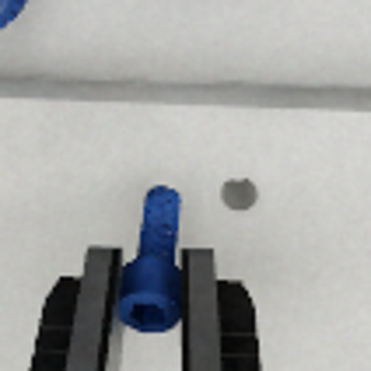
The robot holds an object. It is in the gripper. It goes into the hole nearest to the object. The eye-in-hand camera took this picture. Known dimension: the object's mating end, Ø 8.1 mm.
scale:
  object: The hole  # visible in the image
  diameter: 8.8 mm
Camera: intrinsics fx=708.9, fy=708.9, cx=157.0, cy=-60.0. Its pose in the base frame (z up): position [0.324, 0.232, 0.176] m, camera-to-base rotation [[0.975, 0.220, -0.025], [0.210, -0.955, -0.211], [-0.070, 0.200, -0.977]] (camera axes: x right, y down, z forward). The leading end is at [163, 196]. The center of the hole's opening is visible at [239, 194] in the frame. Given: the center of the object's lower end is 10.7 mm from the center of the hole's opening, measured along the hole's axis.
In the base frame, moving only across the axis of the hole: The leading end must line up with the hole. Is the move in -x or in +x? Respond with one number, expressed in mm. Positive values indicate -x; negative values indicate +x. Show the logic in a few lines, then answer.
Move right ≈ 17.6 mm, along [0.98, 0.21, 0.00]
Move away from the camera ≈ 5.1 mm, along [0.21, -0.98, 0.00]
x: 17.6 × 0.98 + 5.1 × 0.21 = 18.3 mm
Answer: -18.3

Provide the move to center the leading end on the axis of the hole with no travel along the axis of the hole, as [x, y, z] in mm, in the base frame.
[18.3, -1.3, 0.0]

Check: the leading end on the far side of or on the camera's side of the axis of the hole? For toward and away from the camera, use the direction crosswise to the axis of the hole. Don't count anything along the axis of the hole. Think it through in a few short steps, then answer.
Leading end at [163, 196], hole at [239, 194]
Gap along the axis ≈ 10.7 mm
Pushed straight in, it lands at [166, 172]
Its miss has a component of 19.3 px towards the camera
Scale that way ≈ 3.78 px/mm
Offset = 19.3 / 3.78 = 5.1 mm
Answer: Camera's side

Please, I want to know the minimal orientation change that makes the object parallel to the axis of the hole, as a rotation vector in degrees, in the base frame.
[-17, -2, 0]

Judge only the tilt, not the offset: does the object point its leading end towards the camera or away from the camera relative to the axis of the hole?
Towards

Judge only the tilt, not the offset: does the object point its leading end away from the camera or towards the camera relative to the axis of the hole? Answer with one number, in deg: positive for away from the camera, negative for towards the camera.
-17

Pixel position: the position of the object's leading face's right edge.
[181, 197]

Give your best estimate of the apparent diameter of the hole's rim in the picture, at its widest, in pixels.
37

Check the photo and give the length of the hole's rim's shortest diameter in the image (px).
33

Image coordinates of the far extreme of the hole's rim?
[238, 211]

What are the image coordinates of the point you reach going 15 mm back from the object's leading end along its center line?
[156, 253]

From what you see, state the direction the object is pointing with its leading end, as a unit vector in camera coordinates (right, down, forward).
[0.10, -0.47, 0.87]

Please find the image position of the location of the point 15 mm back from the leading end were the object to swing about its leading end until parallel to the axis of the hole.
[158, 237]
